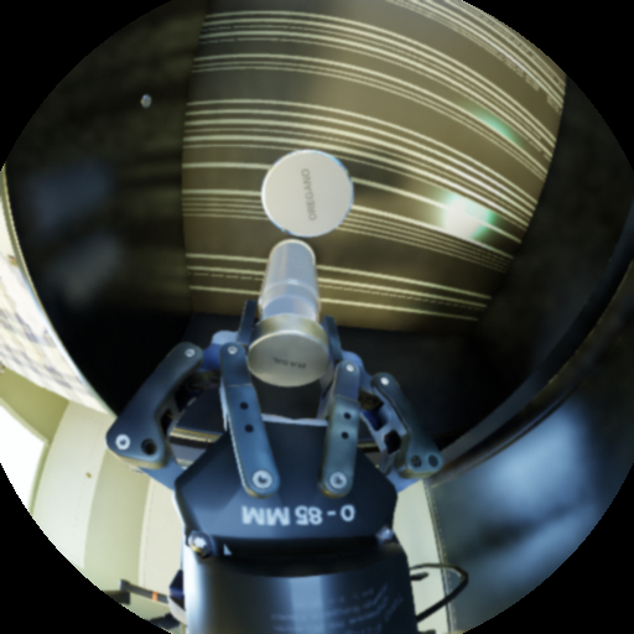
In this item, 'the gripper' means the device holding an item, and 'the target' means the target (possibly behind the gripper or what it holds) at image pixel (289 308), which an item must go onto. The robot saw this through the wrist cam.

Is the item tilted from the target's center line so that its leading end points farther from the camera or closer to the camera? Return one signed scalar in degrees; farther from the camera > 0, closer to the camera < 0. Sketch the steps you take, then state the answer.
Leading end at (288, 344)
10 mm back along its center line: (288, 358)
If it were straight, that would be at (287, 358)
The difference has a component of 0.1 px closer to the camera
At about 1.23 px/mm, that's 0.1 / 1.23 = 0.1 mm
Its back end leans asin(0.1 / 10) = 1° that way, so its leading end points farther from the camera
Final answer: 1
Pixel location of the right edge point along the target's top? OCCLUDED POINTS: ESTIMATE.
(320, 309)
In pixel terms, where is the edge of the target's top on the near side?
(290, 281)
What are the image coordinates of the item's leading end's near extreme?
(289, 313)
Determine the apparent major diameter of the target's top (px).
62 px
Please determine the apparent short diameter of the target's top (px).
48 px
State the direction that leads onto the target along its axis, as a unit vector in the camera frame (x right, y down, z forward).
[-0.06, -0.64, 0.77]
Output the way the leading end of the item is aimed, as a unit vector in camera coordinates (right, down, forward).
[-0.07, -0.63, 0.77]
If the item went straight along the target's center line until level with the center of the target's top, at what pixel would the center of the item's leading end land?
(290, 304)
